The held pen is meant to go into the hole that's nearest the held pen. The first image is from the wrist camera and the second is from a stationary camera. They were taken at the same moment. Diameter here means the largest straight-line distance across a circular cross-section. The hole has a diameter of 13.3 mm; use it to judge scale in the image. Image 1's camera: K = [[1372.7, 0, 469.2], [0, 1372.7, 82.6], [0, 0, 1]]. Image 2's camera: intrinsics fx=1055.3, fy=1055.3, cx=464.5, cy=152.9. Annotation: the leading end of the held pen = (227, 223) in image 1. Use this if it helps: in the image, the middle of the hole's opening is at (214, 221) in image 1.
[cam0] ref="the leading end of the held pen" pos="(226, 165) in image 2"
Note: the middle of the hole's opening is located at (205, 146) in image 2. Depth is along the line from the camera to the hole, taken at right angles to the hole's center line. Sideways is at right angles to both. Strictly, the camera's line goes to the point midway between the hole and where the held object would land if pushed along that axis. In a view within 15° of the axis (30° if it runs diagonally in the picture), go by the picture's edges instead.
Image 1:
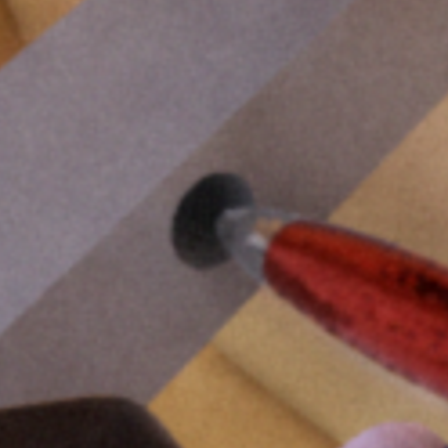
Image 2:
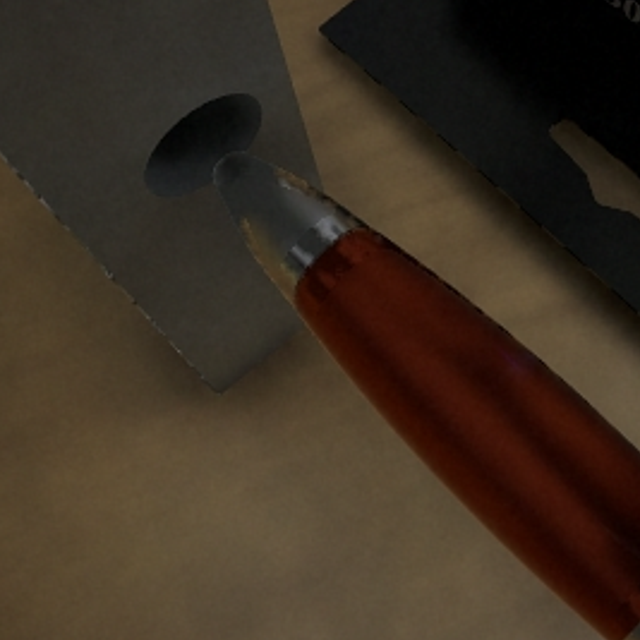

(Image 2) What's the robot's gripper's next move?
Tilt the held pen's rear end 4 degrees left, pivoting on its leading end. Then push it straight in.

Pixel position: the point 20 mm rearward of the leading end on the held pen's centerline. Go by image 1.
(320, 269)

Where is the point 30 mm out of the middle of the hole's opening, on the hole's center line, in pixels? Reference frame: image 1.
(370, 296)

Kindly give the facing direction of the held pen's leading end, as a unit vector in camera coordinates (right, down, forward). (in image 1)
[-0.67, -0.20, 0.71]

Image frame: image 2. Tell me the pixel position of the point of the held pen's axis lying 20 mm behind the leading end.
(373, 305)

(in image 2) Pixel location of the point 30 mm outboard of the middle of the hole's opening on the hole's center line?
(412, 382)

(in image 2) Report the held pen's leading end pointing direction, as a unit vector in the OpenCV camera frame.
[-0.72, -0.61, 0.34]

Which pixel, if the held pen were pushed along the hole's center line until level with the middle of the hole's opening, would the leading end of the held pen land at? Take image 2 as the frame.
(209, 145)

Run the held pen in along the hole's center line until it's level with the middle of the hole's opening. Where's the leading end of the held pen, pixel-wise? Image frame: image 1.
(214, 217)

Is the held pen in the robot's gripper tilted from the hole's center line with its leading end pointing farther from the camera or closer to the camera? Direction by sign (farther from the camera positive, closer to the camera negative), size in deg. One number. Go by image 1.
5

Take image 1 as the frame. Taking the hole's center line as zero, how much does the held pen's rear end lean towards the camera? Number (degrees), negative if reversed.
5
